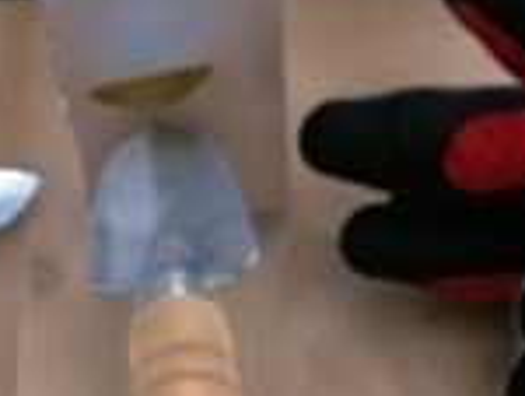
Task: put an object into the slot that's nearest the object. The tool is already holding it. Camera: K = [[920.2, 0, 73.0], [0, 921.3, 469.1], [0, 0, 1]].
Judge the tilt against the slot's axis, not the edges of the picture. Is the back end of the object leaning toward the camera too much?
Yes

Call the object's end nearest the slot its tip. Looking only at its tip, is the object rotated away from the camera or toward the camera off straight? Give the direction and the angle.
Away from the camera, 6°

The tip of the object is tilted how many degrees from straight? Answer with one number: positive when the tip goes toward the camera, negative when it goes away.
-6°

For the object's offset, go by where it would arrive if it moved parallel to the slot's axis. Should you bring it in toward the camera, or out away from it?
In toward the camera

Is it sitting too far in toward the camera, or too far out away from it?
Too far out away from it

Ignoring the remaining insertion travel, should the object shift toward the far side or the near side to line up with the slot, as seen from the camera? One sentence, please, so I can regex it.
It should shift toward the near side.
